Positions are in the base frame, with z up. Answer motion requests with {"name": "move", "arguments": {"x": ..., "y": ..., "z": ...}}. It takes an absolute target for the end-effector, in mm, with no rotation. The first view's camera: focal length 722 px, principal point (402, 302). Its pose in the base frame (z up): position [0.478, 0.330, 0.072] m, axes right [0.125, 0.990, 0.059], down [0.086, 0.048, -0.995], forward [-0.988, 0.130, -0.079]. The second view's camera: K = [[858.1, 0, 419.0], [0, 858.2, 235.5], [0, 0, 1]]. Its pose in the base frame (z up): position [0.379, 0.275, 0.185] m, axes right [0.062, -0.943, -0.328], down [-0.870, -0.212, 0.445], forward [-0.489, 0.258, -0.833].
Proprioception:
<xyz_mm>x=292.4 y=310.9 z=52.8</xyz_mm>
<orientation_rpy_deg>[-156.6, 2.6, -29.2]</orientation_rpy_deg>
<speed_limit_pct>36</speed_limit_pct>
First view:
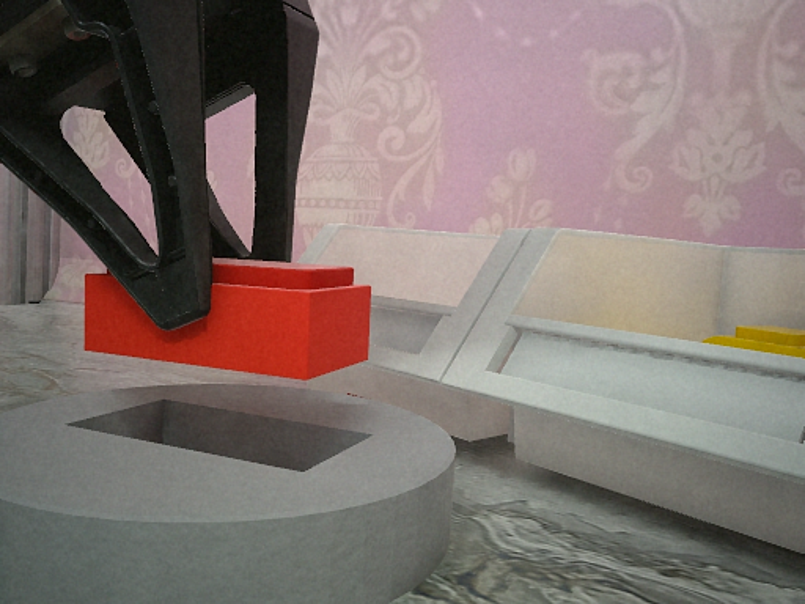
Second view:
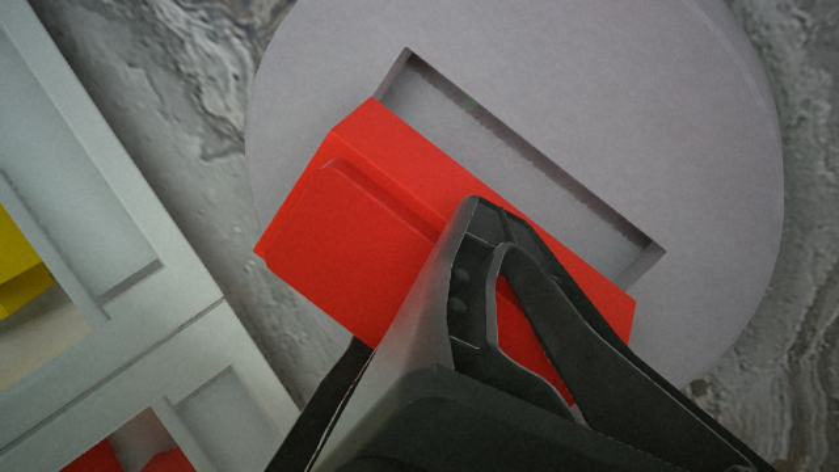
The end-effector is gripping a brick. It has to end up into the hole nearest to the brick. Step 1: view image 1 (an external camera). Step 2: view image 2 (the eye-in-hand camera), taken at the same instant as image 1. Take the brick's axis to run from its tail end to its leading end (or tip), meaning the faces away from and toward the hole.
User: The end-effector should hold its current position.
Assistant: {"name": "move", "arguments": {"x": 292.4, "y": 310.9, "z": 52.8}}
